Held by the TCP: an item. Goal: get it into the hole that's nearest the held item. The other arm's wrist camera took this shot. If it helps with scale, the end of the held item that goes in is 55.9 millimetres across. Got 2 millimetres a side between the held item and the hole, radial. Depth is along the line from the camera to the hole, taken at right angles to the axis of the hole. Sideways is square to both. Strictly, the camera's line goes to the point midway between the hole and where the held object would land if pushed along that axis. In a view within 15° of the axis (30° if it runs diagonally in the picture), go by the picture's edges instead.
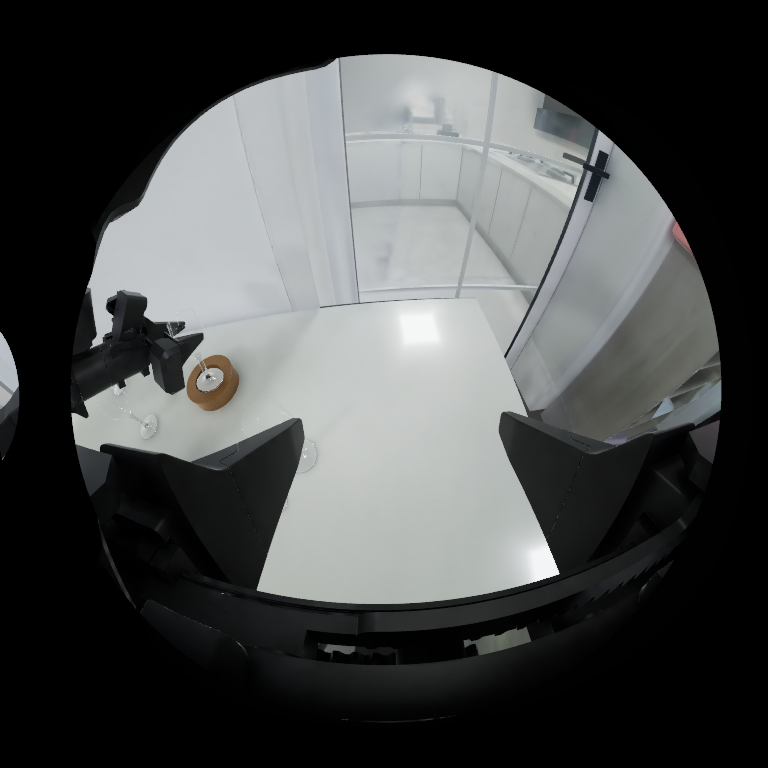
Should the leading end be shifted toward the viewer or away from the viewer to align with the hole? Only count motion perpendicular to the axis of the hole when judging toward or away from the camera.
Away
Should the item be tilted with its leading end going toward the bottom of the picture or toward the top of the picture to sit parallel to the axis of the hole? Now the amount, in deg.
11 deg up
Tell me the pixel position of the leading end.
(210, 380)
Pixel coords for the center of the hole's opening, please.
(208, 377)
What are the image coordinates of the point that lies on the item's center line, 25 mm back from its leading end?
(205, 370)
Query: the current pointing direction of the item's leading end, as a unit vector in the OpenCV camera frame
[-0.10, 0.63, 0.77]
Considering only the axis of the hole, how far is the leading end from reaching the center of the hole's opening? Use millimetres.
Unclear from this far: probably 0 to 35 mm. A closer look would help.
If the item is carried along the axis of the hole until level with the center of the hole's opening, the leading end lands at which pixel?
(211, 381)
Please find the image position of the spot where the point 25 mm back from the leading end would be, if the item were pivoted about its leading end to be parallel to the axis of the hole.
(203, 372)
